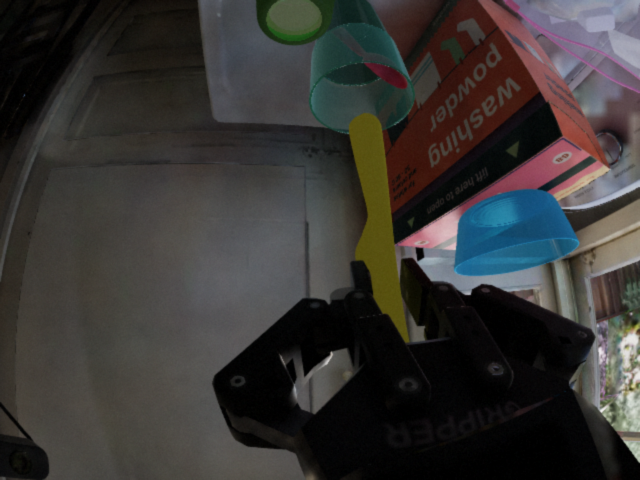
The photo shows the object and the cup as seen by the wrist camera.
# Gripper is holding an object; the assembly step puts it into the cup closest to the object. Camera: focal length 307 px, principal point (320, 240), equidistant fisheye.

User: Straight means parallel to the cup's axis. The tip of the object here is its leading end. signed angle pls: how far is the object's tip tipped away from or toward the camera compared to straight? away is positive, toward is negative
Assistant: +4°
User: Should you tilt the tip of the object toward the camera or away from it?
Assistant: toward
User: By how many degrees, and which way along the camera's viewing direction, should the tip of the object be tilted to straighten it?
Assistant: 4° toward the camera
